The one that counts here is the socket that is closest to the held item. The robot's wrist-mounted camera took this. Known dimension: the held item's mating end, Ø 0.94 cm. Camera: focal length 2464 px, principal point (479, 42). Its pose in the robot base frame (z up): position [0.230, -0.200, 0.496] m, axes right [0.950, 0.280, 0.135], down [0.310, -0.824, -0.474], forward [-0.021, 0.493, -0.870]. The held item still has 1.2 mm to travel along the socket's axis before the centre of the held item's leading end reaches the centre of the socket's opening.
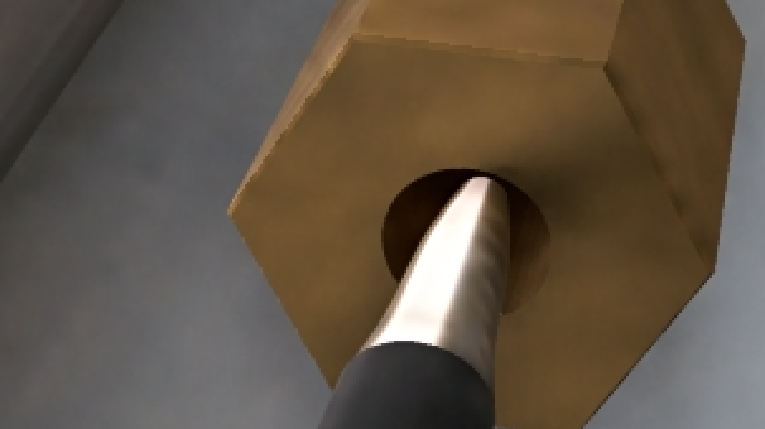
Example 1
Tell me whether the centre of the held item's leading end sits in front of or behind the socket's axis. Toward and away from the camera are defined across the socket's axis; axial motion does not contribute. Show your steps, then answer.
Leading end at (483, 196), socket at (466, 245)
Gap along the axis ≈ 1.2 mm
Pushed straight in, it lands at (486, 188)
Its miss has a component of 60.4 px toward the viewer
Scale that way ≈ 12.26 px/mm
Offset = 60.4 / 12.26 = 4.9 mm
So: in front
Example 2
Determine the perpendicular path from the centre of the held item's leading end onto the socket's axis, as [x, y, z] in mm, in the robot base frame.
[-0.1, -2.8, -4.1]
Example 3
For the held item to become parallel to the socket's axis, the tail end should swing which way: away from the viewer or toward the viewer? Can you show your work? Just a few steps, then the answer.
If it were straight, the held item would be seen about 29° from end-on
It's seen about 35° from end-on
Its tail end leans 35 - 29 = 6° away from the viewer, so its leading end points toward the viewer
So: toward
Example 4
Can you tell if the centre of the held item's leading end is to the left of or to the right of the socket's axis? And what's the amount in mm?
right, 0.1 mm
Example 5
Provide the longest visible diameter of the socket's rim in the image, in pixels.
173 px
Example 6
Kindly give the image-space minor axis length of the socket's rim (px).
149 px
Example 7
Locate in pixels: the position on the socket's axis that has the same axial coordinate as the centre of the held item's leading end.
(464, 253)
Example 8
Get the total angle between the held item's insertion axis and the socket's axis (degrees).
6 degrees
